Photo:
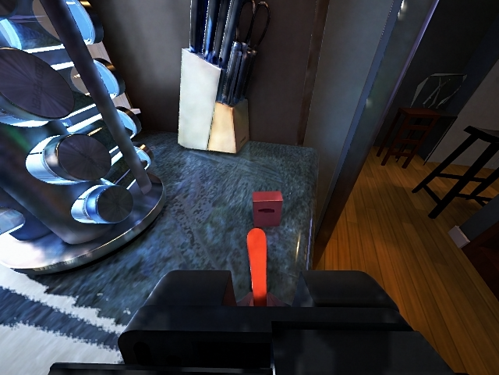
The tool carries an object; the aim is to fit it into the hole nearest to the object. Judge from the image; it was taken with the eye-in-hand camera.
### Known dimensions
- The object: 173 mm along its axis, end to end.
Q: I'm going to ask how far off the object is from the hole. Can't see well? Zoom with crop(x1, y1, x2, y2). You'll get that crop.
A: crop(200, 160, 330, 290)
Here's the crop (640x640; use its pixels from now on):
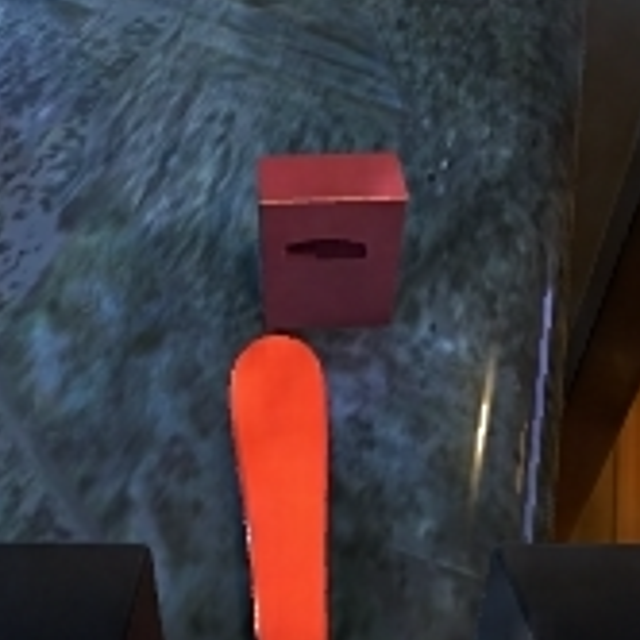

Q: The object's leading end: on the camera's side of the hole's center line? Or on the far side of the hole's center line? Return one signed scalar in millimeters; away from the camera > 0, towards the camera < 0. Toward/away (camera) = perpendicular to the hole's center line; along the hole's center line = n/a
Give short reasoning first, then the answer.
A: Leading end at (276, 341), hole at (325, 249)
Gap along the axis ≈ 26.5 mm
Pushed straight in, it lands at (271, 262)
Its miss has a component of 7.9 px away from the camera
Scale that way ≈ 2.55 px/mm
Offset = 7.9 / 2.55 = 3.1 mm
Answer: 3.1

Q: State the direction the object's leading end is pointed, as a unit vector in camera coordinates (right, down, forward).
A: [-0.02, -0.62, 0.79]
